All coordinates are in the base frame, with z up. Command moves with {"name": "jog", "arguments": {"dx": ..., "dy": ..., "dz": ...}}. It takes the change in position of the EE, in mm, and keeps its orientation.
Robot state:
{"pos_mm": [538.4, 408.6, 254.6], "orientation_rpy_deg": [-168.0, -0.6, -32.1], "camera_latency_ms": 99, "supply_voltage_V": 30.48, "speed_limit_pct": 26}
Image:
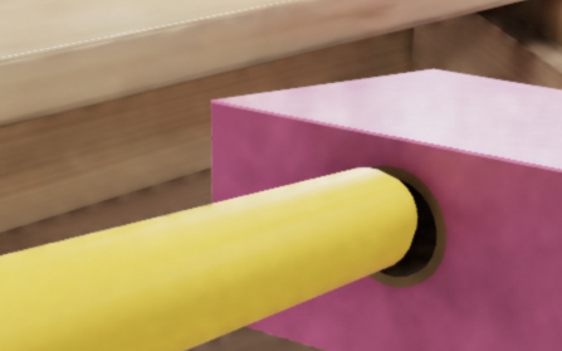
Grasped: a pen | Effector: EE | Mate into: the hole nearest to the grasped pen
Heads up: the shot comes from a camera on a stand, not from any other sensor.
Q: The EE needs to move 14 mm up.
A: {"name": "jog", "arguments": {"dx": 0.0, "dy": 0.0, "dz": 14.0}}
